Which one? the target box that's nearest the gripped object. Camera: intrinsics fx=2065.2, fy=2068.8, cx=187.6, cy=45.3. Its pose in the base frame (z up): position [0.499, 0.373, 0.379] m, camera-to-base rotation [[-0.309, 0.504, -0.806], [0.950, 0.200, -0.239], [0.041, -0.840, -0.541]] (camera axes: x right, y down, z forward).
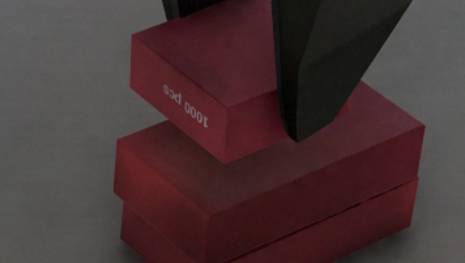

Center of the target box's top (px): (273, 131)
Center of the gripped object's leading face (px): (238, 100)
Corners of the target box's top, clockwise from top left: (115, 138), (330, 55), (427, 125), (208, 217)
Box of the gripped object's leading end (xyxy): [128, 41, 349, 165]
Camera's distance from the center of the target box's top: 53.1 cm
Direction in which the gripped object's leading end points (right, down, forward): [-0.04, 0.84, 0.55]
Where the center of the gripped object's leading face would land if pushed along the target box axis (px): (236, 128)
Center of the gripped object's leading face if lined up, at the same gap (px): (275, 103)
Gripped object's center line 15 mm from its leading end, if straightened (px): (241, 51)
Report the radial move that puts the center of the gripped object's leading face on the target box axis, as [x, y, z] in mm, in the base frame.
[-2.2, 9.1, 0.0]
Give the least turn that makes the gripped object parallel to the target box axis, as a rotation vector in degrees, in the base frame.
[0, 0, 0]
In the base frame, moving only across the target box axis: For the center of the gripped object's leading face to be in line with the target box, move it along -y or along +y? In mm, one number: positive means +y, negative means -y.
9.1
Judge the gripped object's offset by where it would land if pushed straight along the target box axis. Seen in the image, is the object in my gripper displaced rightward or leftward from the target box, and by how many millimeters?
Leftward, 9.3 mm
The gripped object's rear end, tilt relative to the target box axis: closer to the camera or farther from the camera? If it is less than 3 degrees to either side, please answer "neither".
neither
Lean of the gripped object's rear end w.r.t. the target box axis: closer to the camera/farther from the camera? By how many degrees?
0 degrees
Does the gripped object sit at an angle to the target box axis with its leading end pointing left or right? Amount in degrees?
0 degrees
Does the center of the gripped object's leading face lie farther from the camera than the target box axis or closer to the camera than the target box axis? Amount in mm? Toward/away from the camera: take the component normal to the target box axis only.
Farther, 0.1 mm
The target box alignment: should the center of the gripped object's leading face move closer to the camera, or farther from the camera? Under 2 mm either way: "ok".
ok
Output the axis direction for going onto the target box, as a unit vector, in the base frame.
[0.00, 0.00, -1.00]
